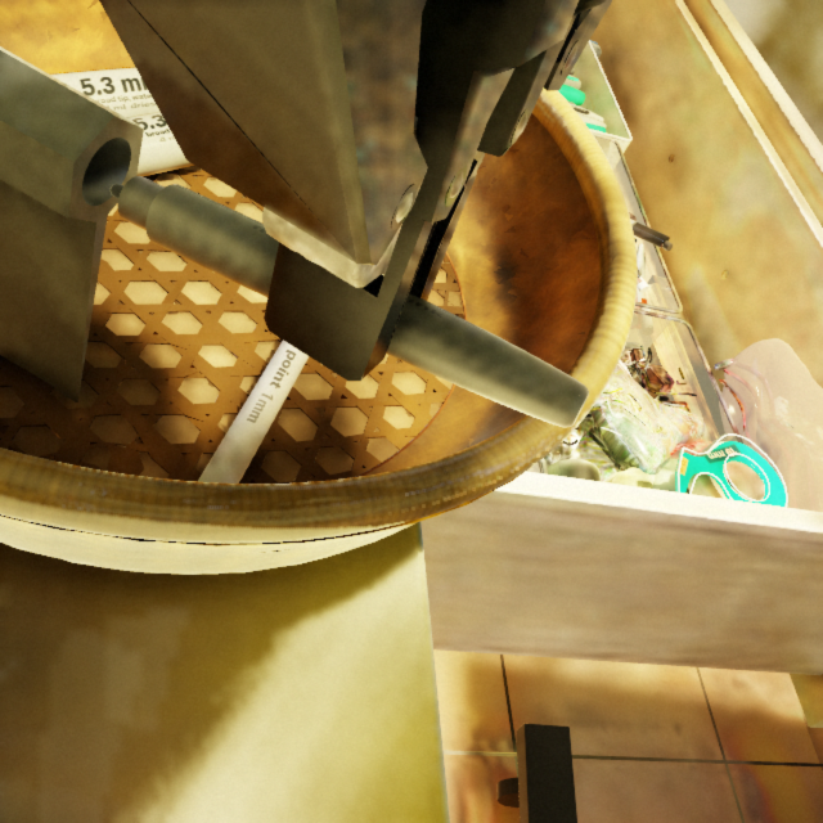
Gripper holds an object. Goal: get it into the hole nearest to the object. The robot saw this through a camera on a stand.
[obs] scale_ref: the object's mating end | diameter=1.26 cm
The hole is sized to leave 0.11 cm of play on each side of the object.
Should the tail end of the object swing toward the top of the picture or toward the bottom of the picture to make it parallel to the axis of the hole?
down
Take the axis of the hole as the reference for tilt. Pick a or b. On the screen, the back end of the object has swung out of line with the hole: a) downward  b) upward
b
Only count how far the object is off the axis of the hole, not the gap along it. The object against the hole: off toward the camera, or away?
away
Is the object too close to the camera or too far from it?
Too far
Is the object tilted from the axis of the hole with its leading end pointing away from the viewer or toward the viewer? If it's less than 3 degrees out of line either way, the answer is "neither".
away
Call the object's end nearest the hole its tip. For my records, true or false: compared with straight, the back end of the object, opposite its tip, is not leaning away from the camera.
True
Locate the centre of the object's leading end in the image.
[111, 188]
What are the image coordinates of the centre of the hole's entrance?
[107, 172]
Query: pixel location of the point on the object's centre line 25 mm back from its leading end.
[216, 238]
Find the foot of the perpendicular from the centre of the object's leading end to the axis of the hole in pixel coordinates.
[115, 176]
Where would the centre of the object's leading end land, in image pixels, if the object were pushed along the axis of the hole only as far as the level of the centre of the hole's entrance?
[103, 183]
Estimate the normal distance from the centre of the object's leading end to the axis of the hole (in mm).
2.4
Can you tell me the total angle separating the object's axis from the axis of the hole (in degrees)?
10
